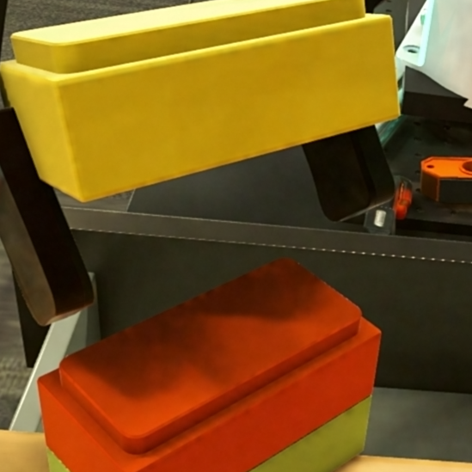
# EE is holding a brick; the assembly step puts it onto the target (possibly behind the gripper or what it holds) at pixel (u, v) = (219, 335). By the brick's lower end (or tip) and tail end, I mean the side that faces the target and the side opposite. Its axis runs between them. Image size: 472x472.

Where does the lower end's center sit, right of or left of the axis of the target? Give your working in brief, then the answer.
Lower end at (215, 143), target at (219, 335)
Gap along the axis ≈ 37.6 mm
Pushed straight on, it lands at (214, 299)
Its miss has a component of 5.8 px left
Scale that way ≈ 4.92 px/mm
Offset = 5.8 / 4.92 = 1.2 mm
Final answer: left
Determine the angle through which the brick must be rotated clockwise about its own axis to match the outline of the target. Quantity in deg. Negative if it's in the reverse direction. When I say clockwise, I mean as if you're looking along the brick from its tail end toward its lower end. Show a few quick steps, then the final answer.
Across its lower end, its midline runs from (47, 185) to (353, 108)
Matched to the target, that would run from (58, 189) to (340, 105)
So it's rolled about 8° clockwise
Final answer: -8
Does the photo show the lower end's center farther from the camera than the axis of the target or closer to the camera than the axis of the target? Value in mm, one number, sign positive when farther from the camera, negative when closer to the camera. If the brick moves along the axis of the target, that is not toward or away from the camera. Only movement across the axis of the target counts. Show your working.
Lower end at (215, 143), target at (219, 335)
Gap along the axis ≈ 37.6 mm
Pushed straight on, it lands at (214, 299)
Its miss has a component of 36.4 px farther from the camera
Scale that way ≈ 3.14 px/mm
Offset = 36.4 / 3.14 = 11.6 mm
Final answer: 11.6
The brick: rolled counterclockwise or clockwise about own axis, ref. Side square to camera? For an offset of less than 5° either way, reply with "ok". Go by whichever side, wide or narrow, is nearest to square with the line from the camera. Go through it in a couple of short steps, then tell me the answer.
Across its lower end, its midline runs from (47, 185) to (353, 108)
Square to the camera, that would run from (39, 167) to (382, 119)
So it's rolled about 26° counterclockwise
Final answer: counterclockwise
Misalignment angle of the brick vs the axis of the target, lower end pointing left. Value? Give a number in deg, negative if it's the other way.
-10
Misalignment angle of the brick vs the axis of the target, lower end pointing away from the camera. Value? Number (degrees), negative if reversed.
-17
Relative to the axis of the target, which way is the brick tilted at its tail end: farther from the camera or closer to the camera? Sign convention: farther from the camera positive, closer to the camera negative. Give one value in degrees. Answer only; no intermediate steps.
17
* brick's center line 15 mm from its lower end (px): (202, 61)
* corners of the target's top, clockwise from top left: (50, 360), (287, 252), (369, 313), (131, 443)
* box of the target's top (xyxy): [50, 252, 369, 443]
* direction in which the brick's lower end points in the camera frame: [0.09, 0.92, 0.39]
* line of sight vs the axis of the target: 49°
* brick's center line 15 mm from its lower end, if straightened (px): (216, 68)
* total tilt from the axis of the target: 19°
